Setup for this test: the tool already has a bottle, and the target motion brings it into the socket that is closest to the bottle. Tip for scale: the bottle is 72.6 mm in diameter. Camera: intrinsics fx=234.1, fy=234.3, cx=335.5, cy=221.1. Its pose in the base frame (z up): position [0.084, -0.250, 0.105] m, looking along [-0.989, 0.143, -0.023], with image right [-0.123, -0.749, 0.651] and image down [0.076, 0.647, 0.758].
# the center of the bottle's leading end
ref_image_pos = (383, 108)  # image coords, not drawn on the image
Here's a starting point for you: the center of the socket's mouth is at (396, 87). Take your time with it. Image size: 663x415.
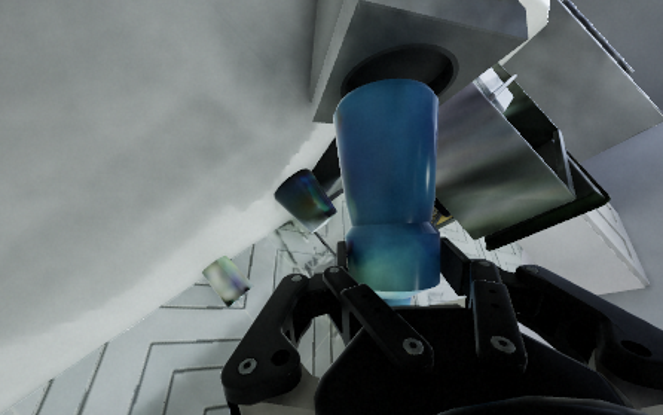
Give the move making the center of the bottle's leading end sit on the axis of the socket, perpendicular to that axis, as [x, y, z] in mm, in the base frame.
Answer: [-0.3, -7.9, 6.0]
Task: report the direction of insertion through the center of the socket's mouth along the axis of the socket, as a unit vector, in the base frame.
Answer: [-0.11, -0.60, -0.79]
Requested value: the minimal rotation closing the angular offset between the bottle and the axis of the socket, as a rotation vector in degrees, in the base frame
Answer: [0, 0, 0]
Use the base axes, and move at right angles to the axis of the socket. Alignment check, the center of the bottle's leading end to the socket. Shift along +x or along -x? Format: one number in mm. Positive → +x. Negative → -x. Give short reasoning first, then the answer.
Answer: Move right ≈ 9.8 mm, along [0.13, -0.80, 0.59]
Move farther from the camera ≈ 1.6 mm, along [-0.99, -0.04, 0.17]
x: 9.8 × 0.13 + 1.6 × -0.99 = -0.3 mm
Answer: -0.3
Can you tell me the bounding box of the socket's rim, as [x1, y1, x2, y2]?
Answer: [345, 47, 453, 113]
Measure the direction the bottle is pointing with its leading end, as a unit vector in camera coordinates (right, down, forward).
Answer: [-0.05, -1.00, 0.03]
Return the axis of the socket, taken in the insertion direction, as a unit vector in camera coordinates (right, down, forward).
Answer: [-0.06, -1.00, 0.04]
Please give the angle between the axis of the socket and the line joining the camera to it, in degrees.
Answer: 60 deg
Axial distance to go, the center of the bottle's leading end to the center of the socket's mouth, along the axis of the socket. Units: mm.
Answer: 13.8 mm
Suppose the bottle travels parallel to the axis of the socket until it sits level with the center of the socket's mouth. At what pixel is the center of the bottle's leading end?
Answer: (382, 89)
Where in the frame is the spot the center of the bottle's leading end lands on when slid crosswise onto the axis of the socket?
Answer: (397, 106)
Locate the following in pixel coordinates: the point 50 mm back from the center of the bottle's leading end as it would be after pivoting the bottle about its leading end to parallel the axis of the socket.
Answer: (387, 177)
